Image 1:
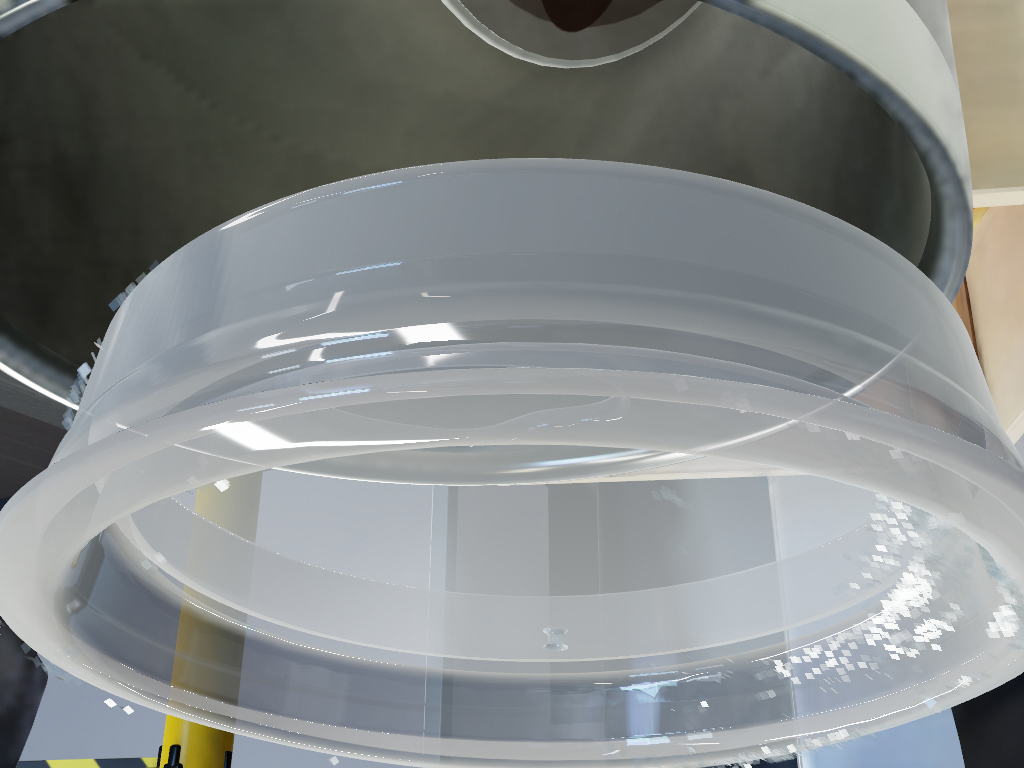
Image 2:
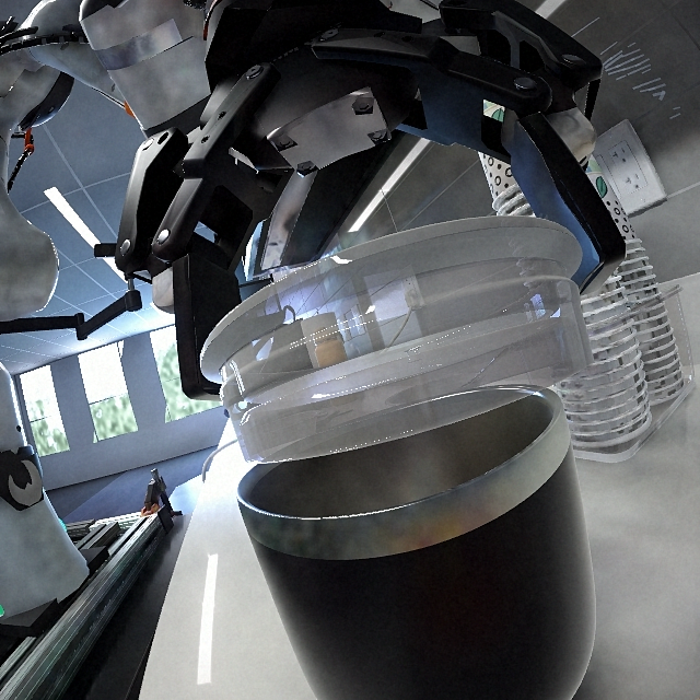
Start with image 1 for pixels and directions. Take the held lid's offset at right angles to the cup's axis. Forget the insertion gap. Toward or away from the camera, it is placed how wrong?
Too far away from the camera
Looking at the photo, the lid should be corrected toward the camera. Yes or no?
Yes
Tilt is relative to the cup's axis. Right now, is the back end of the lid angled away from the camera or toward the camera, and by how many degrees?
Toward the camera, 8 degrees
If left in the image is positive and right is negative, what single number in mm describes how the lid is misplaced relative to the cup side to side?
-7.6 mm
